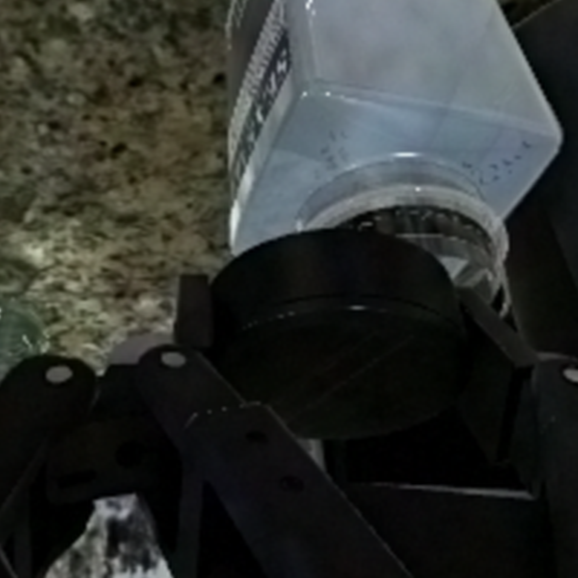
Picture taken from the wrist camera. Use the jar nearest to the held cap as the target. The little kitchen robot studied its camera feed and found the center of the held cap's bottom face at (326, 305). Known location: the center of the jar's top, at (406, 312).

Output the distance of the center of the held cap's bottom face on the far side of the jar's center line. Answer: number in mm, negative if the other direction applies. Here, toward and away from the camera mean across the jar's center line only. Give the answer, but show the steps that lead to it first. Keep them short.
Leading end at (326, 305), jar at (406, 312)
Gap along the axis ≈ 8.7 mm
Pushed straight on, it lands at (322, 274)
Its miss has a component of 48.9 px nearer to the camera
Scale that way ≈ 2.4 px/mm
Offset = 48.9 / 2.4 = 20.4 mm
Answer: -20.4

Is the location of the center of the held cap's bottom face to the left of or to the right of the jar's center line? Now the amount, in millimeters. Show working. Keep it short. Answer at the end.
Leading end at (326, 305), jar at (406, 312)
Gap along the axis ≈ 8.7 mm
Pushed straight on, it lands at (322, 274)
Its miss has a component of 76.6 px to the left
Scale that way ≈ 4.27 px/mm
Offset = 76.6 / 4.27 = 17.9 mm
Answer: 17.9 mm left

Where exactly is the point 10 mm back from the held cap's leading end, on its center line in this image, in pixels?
(331, 344)

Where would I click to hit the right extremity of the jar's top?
(512, 298)

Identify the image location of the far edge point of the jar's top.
(412, 361)

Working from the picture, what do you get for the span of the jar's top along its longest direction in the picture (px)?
204

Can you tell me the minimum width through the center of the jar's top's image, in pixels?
109

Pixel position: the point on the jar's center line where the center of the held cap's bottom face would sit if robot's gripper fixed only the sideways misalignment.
(413, 342)

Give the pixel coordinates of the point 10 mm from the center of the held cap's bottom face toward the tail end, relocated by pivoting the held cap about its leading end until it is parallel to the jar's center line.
(331, 344)
